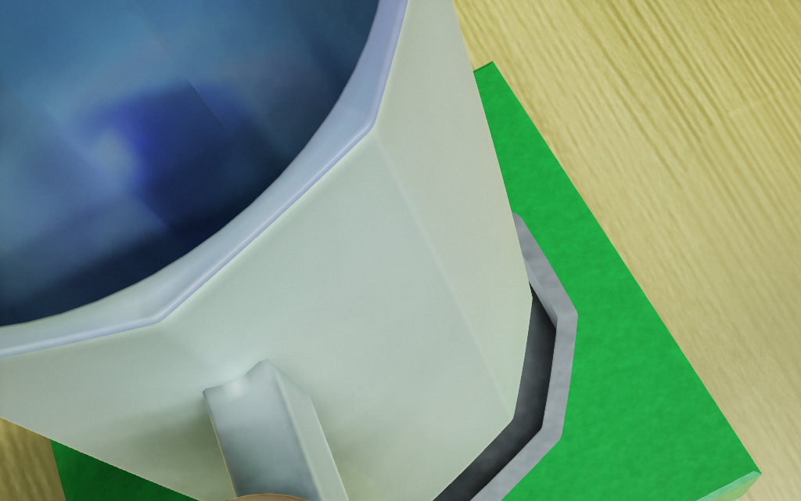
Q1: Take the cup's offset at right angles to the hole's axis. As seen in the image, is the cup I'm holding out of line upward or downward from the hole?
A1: downward
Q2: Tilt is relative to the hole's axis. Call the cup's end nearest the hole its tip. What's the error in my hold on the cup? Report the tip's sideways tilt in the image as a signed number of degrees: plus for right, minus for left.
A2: 3°
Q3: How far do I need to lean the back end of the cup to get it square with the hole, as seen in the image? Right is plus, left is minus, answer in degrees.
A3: 3°
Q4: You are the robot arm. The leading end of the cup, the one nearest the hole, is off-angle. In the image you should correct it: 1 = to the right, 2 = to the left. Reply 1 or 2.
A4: 2
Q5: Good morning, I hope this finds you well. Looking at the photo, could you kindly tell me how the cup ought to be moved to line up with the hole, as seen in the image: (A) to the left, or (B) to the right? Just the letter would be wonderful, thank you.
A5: B
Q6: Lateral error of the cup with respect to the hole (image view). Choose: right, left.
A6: Left
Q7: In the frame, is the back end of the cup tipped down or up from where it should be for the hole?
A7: up
